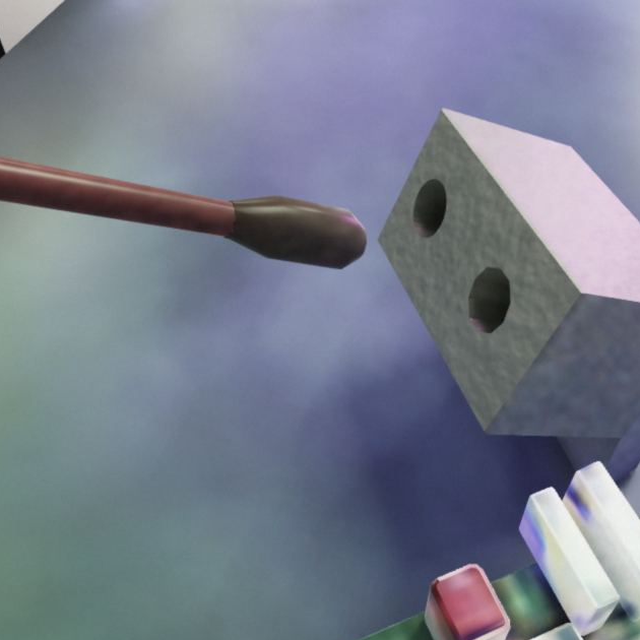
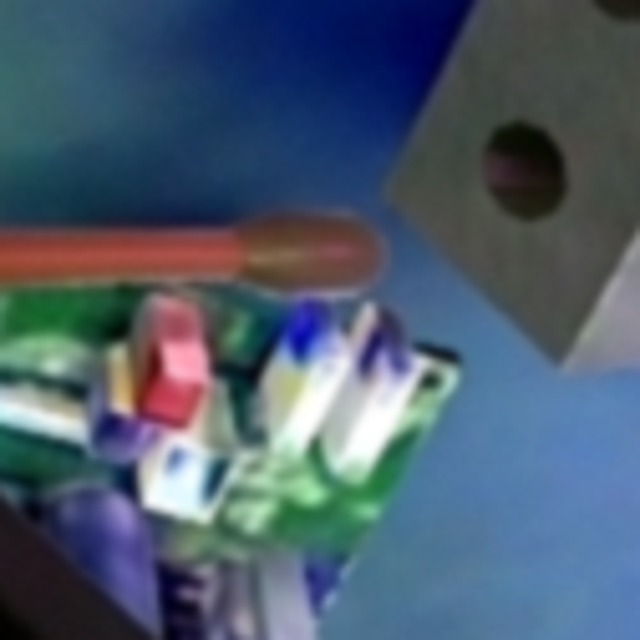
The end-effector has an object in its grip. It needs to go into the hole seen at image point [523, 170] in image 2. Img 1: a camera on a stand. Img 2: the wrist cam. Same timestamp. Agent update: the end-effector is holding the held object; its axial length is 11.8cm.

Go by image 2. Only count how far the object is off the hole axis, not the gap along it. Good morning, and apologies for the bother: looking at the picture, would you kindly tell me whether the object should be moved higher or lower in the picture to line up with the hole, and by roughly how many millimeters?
Higher, by 9 mm
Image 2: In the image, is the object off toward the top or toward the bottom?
Bottom
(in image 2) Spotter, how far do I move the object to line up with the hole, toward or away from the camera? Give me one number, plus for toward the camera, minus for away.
-5 mm
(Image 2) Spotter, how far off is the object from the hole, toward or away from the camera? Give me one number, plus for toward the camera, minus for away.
+5 mm
